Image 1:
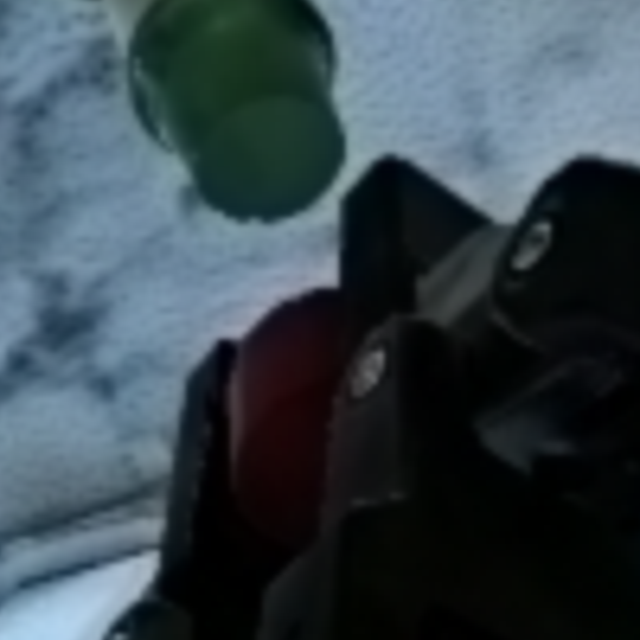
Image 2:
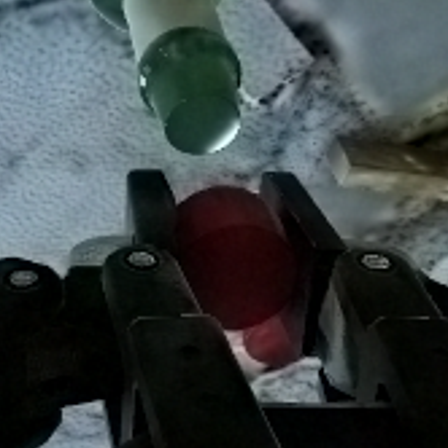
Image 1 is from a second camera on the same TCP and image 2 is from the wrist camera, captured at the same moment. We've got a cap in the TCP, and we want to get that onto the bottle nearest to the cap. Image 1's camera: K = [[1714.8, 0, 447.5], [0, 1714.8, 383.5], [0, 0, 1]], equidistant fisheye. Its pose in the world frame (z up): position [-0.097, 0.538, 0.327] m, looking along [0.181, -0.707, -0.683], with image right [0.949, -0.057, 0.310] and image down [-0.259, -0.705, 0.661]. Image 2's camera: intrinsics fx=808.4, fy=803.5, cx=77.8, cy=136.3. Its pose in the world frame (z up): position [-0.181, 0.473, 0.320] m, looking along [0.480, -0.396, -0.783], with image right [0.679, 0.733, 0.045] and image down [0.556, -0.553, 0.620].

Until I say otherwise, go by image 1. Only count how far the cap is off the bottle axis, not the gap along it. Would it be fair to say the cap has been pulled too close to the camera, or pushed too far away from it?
pushed
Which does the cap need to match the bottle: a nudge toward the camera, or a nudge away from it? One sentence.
It needs a nudge toward the camera.
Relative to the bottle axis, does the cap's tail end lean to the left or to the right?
left
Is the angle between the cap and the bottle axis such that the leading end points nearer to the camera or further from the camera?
further
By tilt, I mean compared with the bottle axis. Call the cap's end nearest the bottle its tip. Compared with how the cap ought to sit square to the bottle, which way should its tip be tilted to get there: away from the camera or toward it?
Toward it
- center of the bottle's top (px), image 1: x=270, y=161
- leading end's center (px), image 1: x=348, y=380
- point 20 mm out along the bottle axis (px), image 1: x=315, y=271
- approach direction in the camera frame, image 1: [-0.31, -0.66, 0.68]
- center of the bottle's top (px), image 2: x=202, y=125
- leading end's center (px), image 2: x=220, y=236
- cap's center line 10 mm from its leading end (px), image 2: x=228, y=265
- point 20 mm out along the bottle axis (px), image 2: x=218, y=183
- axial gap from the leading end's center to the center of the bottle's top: 0.0344 m
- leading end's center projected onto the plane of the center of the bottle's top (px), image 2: x=192, y=129
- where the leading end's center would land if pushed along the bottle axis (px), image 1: x=266, y=179
